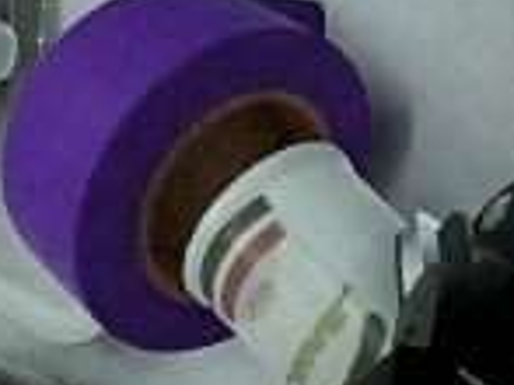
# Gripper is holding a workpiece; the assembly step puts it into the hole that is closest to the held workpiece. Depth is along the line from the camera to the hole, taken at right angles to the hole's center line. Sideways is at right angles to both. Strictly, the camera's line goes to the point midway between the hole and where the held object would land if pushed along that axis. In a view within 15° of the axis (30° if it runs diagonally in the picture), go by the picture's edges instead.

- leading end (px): (267,221)
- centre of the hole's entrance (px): (243,201)
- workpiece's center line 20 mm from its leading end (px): (325,282)
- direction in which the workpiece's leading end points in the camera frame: [-0.67, -0.62, 0.41]
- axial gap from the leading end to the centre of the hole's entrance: 8.5 mm
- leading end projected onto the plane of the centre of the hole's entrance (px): (243,204)

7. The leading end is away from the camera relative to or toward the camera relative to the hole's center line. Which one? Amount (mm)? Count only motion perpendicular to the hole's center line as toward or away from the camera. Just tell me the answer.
0.7 mm away

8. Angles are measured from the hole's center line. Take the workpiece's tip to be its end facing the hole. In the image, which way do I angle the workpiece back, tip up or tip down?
Tip down

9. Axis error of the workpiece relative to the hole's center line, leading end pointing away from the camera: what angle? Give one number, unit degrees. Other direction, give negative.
-11
